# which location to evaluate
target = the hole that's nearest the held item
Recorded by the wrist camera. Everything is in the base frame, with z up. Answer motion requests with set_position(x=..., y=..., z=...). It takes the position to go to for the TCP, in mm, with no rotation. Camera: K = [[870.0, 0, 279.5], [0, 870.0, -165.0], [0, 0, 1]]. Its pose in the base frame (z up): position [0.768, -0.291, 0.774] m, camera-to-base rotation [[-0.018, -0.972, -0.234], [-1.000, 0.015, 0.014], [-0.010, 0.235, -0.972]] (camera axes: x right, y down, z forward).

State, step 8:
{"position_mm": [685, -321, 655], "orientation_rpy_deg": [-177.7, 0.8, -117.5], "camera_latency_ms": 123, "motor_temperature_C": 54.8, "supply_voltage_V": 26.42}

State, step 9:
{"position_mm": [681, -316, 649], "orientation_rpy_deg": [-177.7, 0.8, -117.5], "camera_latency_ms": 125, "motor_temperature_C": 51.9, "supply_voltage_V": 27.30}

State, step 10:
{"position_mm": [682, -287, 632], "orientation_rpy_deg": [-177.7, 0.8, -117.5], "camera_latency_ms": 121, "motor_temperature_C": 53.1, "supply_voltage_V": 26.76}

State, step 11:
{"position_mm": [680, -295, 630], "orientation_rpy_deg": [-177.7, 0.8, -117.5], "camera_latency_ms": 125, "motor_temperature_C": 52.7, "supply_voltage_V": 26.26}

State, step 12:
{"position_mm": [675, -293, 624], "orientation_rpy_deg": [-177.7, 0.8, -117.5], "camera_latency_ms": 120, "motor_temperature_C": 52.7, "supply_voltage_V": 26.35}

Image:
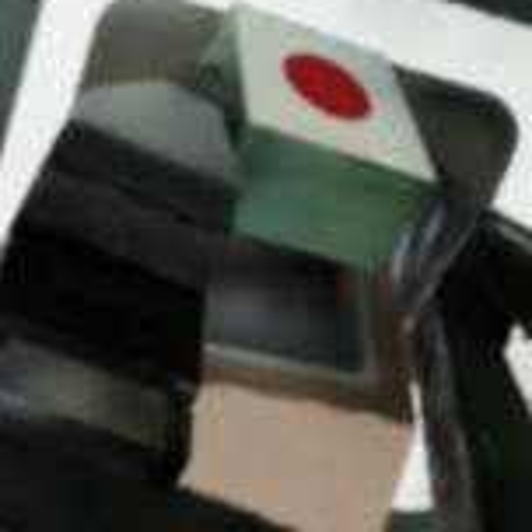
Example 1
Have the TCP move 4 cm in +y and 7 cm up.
set_position(x=675, y=-253, z=694)
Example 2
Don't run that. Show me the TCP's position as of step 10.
[682, -287, 632]
